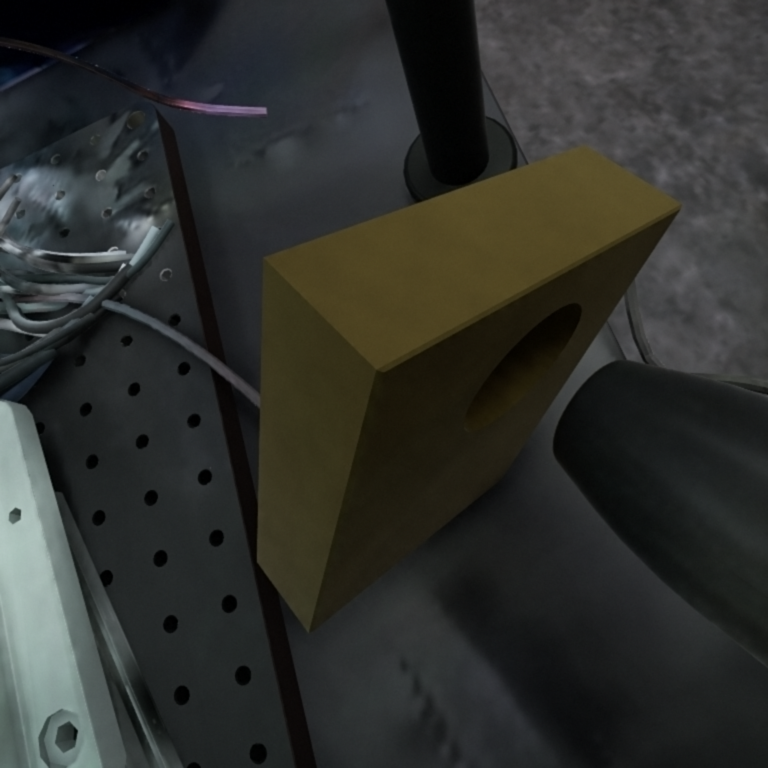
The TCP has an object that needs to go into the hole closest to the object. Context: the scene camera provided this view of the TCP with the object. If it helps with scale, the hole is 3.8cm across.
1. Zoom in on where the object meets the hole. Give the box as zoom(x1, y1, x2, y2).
zoom(328, 150, 768, 590)
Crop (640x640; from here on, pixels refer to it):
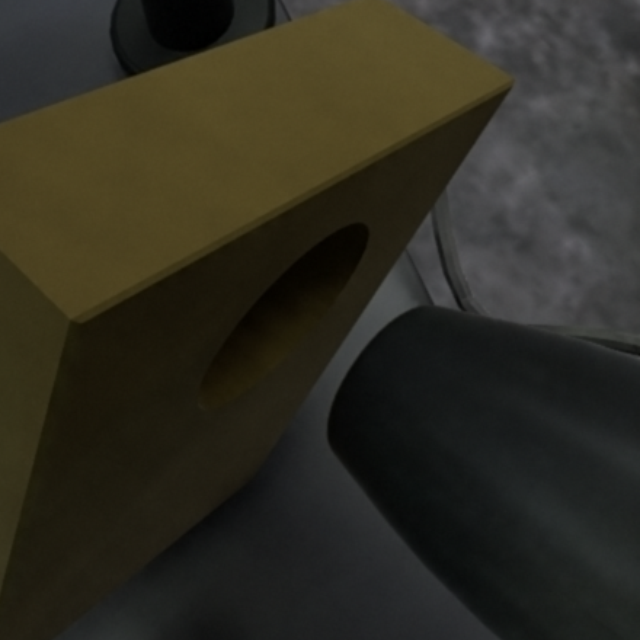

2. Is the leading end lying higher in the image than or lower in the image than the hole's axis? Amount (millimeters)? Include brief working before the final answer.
Leading end at (377, 376), hole at (283, 321)
Gap along the axis ≈ 16.6 mm
Pushed straight in, it lands at (291, 304)
Its miss has a component of 18.1 px up in the image
Scale that way ≈ 6.56 px/mm
Offset = 18.1 / 6.56 = 2.8 mm
Answer: 2.8 mm higher

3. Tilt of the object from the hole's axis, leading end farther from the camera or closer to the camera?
Farther

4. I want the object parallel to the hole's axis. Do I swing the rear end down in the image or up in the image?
Down

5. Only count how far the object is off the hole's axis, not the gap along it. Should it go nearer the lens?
No

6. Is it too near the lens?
Yes
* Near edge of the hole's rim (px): (257, 300)
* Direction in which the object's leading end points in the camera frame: [-0.62, -0.50, 0.61]
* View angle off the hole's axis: 76°
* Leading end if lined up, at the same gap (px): (367, 392)
